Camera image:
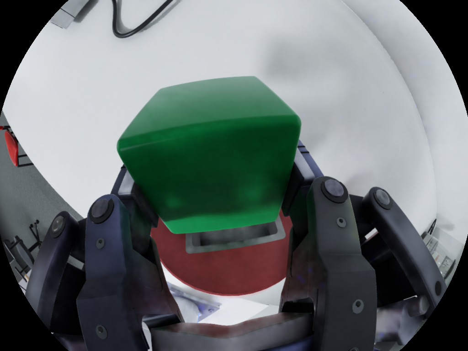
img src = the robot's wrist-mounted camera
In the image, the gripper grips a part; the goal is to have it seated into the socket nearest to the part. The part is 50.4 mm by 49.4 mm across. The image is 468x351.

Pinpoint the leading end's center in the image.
(220, 188)
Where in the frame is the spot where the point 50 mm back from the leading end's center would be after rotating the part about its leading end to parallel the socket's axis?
(204, 94)
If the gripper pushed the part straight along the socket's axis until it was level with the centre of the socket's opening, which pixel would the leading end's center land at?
(224, 209)
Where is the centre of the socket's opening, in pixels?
(229, 204)
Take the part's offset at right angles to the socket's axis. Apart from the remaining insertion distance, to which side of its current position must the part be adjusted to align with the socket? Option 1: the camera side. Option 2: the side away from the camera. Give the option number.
2
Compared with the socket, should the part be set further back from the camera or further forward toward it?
Further back
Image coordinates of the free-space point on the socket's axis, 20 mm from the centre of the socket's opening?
(227, 184)
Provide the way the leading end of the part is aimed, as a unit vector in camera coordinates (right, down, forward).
[0.05, 0.70, 0.71]
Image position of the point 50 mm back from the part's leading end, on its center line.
(205, 94)
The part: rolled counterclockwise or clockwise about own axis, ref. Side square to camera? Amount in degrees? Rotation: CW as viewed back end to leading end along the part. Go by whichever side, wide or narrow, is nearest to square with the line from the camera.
Clockwise, 4°
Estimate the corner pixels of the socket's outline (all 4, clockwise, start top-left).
(192, 181), (258, 171), (279, 233), (192, 246)
